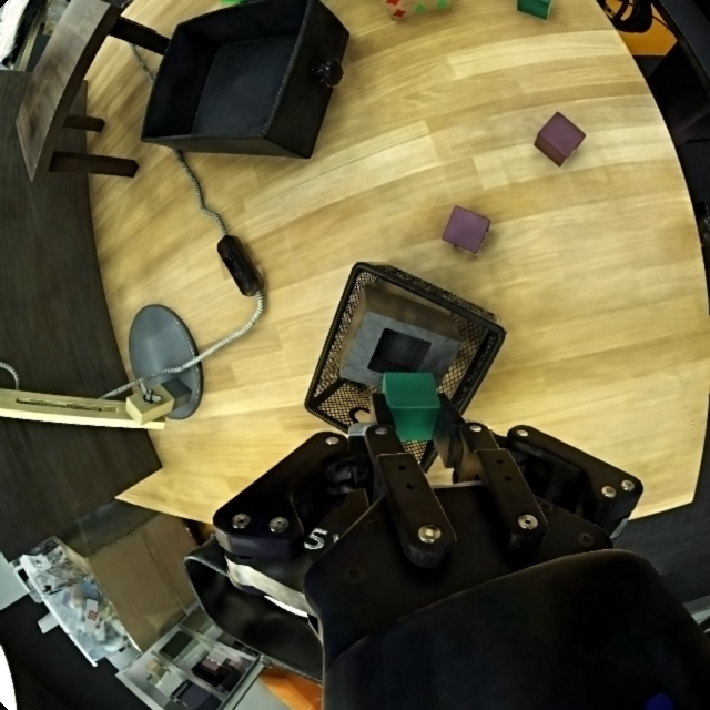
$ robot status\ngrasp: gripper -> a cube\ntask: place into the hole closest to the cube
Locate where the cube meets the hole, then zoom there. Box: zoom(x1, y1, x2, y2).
zoom(300, 280, 470, 450)
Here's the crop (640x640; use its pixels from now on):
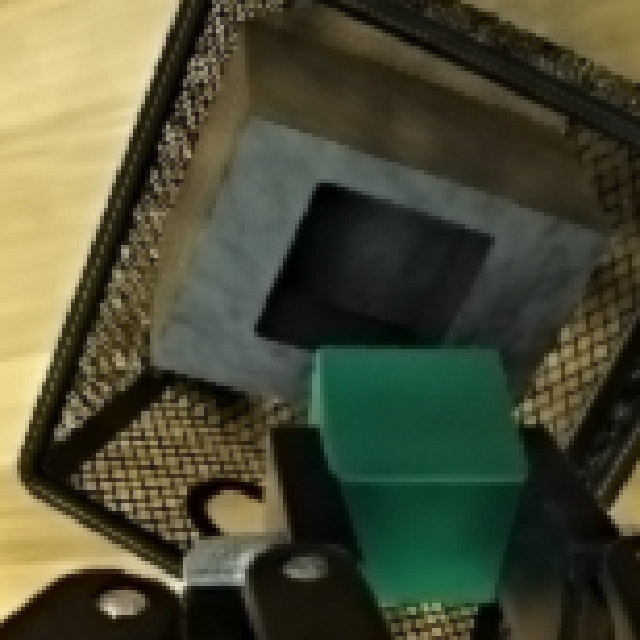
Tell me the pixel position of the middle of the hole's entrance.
[372, 286]
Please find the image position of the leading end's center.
[396, 411]
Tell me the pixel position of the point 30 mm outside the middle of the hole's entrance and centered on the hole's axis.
[395, 416]
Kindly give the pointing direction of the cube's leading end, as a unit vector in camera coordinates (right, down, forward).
[-0.01, -0.61, 0.79]
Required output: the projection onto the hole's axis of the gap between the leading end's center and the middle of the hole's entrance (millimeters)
11 mm
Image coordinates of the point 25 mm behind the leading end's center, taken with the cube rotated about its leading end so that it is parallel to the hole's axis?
[416, 532]
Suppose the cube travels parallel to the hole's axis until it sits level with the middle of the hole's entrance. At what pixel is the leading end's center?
[388, 366]
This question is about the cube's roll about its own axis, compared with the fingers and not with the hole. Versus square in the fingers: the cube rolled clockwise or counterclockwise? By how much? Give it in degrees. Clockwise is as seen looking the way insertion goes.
0 degrees
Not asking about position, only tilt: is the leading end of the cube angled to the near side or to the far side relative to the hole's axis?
near side
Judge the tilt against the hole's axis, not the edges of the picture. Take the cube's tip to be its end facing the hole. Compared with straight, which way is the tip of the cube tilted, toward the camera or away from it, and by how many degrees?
Toward the camera, 6°
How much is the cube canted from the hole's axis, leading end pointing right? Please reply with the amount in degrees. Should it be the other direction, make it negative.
0
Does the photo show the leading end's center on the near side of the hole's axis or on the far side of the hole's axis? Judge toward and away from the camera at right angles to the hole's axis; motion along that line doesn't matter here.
far side
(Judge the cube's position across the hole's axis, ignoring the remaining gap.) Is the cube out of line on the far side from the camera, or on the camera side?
On the far side from the camera, 14 mm.
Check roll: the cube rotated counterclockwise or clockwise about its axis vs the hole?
counterclockwise
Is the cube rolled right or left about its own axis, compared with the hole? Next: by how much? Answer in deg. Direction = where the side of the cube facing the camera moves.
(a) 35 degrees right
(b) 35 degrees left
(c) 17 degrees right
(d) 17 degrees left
d
